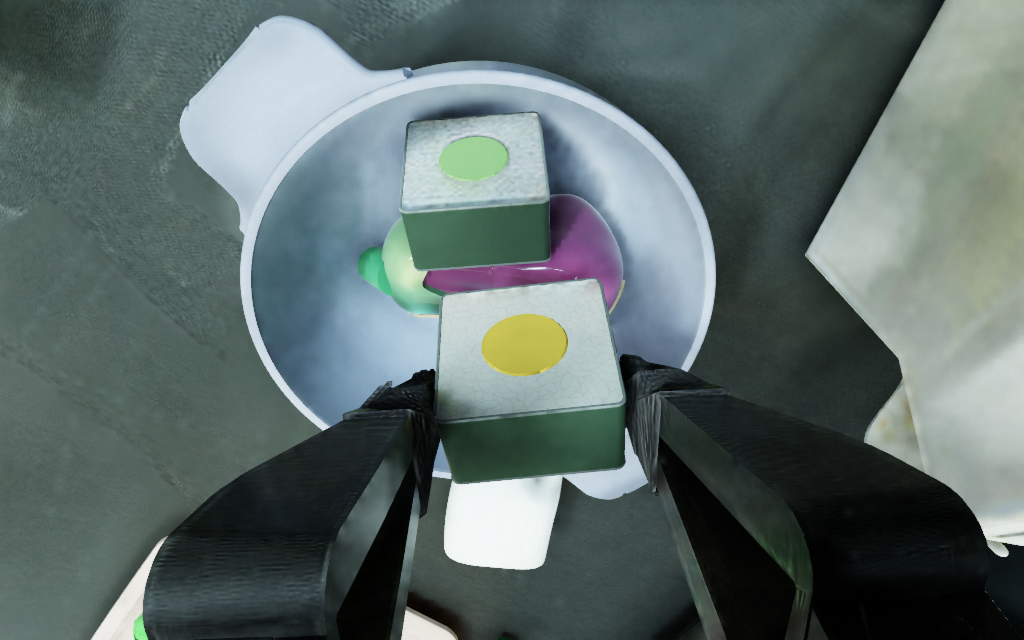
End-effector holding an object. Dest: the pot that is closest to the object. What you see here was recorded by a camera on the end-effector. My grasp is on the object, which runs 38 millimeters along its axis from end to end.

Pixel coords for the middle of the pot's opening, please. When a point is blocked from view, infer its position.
(482, 313)
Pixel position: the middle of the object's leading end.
(524, 318)
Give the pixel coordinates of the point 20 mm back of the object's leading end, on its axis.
(529, 380)
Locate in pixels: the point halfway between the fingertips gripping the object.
(527, 375)
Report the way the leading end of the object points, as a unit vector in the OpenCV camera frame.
[-0.04, -0.68, 0.73]
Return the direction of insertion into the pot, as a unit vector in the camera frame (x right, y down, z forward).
[-0.03, -0.54, 0.84]
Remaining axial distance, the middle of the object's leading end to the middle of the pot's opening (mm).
5.1 mm
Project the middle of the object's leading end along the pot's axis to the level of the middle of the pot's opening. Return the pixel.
(523, 307)
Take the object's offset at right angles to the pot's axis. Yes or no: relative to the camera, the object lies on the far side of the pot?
No
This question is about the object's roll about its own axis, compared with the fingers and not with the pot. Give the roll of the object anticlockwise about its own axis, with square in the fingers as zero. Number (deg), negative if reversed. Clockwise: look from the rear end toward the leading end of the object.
5
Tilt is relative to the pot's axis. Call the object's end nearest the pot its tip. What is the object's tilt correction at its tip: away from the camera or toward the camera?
The tip needs 11° away from the camera.
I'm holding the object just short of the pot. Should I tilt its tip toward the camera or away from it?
Away from the camera.
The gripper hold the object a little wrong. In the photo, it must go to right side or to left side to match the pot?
Left side
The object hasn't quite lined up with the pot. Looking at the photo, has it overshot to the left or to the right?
It has overshot to the right.
